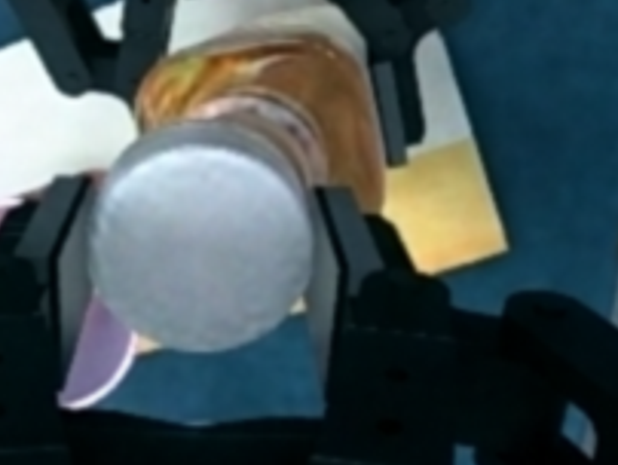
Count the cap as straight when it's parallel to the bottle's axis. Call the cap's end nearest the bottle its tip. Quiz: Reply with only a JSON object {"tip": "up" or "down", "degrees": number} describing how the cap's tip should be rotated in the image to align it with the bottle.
{"tip": "down", "degrees": 5.8}

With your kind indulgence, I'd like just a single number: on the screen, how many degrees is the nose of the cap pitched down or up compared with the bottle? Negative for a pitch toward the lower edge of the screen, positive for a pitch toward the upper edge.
+5.8°

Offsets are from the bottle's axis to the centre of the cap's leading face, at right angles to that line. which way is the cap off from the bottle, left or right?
left

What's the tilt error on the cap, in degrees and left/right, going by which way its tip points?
10.8° left

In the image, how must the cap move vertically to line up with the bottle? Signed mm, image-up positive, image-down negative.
-1.7 mm

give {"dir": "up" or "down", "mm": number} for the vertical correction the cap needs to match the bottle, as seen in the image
{"dir": "down", "mm": 1.7}
